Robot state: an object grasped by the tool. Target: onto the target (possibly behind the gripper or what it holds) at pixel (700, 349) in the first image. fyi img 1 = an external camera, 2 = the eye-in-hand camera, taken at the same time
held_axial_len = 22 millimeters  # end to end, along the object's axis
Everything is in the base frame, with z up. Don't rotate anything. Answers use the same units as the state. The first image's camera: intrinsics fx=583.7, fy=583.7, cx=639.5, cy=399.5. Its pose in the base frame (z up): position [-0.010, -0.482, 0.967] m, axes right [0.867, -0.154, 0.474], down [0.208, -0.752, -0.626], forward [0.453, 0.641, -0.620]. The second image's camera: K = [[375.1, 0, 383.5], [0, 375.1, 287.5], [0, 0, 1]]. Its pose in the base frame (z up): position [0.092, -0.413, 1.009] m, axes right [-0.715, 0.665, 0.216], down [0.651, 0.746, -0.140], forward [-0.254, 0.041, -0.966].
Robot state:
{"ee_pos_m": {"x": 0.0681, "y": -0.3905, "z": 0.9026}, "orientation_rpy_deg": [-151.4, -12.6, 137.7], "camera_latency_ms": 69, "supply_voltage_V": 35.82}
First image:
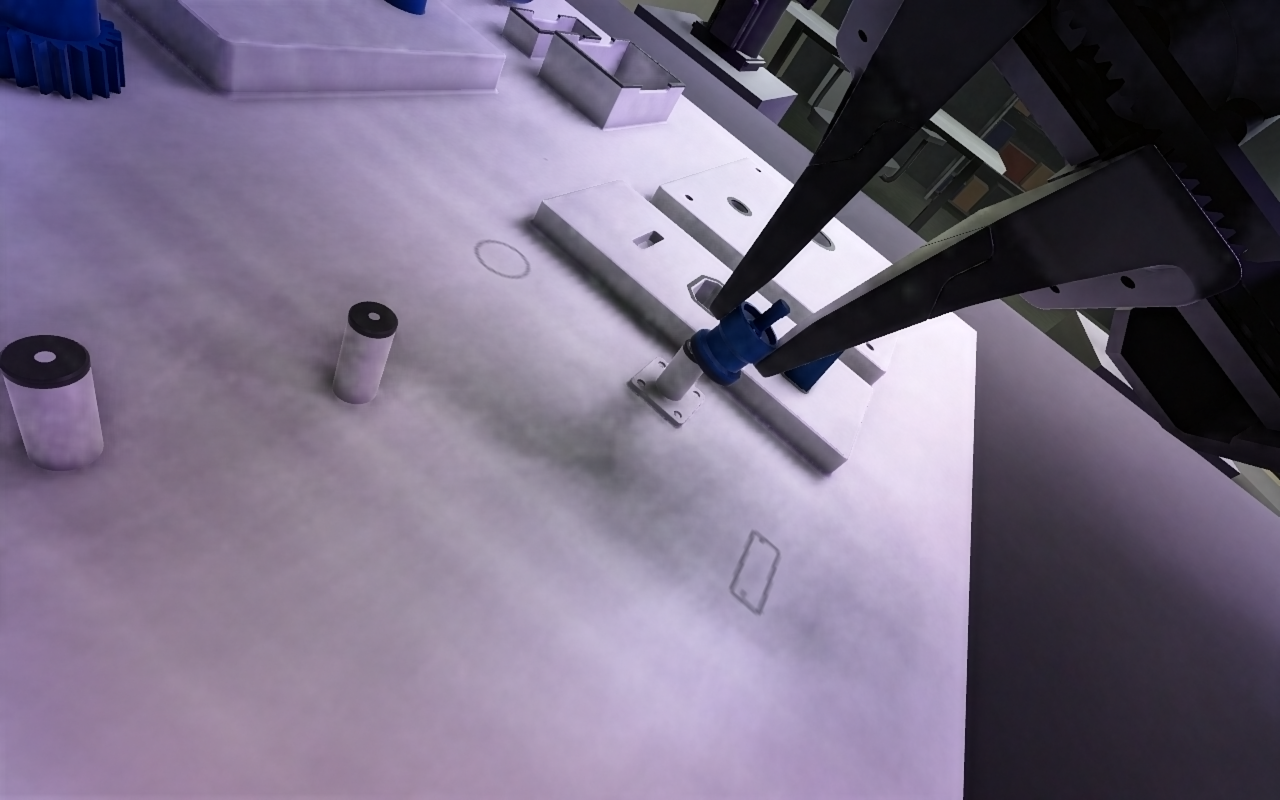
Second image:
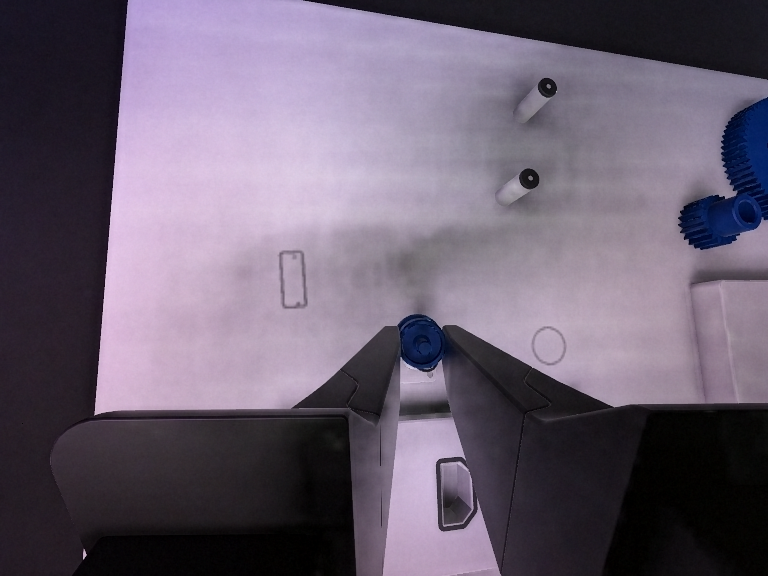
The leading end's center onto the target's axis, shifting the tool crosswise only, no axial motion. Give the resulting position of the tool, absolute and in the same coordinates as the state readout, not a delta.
{"x": 0.0697, "y": -0.3825, "z": 0.9026}
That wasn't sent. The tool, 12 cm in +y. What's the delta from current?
{"x": 0.0000, "y": 0.1200, "z": 0.0000}
